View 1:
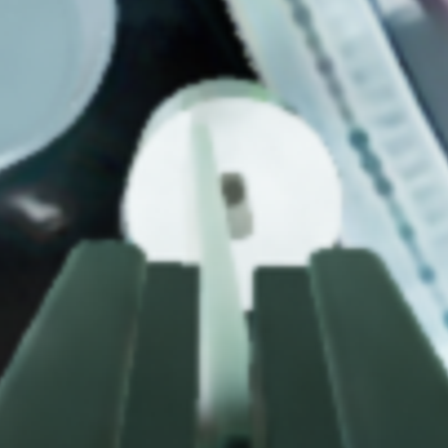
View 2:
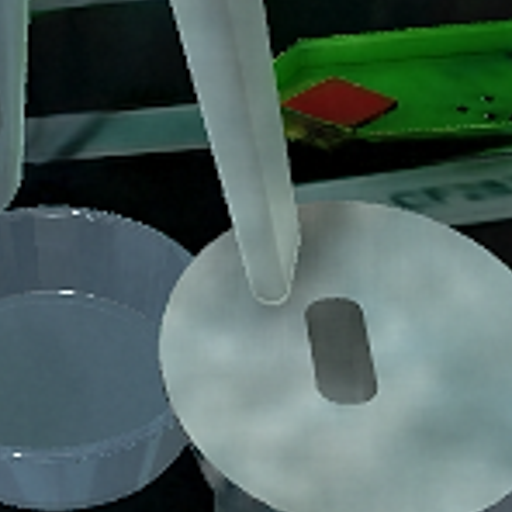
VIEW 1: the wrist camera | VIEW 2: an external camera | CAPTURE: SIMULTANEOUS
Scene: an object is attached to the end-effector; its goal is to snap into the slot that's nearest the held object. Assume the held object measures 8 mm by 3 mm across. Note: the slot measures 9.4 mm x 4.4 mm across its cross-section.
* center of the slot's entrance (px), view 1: (234, 206)
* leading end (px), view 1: (196, 152)
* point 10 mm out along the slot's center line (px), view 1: (237, 219)
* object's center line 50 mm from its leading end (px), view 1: (205, 238)
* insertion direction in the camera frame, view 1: [-0.01, -0.21, 0.98]
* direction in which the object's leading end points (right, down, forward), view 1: [-0.02, -0.26, 0.97]
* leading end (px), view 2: (276, 264)
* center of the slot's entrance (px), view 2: (340, 349)
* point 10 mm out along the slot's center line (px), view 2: (334, 297)
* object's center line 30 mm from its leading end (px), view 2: (235, 72)
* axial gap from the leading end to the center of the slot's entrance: 0 mm
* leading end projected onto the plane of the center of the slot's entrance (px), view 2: (277, 266)
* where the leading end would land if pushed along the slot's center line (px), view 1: (196, 152)
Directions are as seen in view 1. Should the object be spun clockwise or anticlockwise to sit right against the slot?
anticlockwise
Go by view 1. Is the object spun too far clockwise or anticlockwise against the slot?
clockwise
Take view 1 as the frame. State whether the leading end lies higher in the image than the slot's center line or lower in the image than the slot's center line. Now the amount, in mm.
higher, 7 mm
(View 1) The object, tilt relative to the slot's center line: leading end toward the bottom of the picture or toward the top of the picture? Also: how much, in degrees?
up, 2.7°
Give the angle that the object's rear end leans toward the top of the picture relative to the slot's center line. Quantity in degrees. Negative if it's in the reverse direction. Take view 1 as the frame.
-2.7
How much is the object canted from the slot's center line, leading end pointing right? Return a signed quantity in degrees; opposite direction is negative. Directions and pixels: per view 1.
-0.5
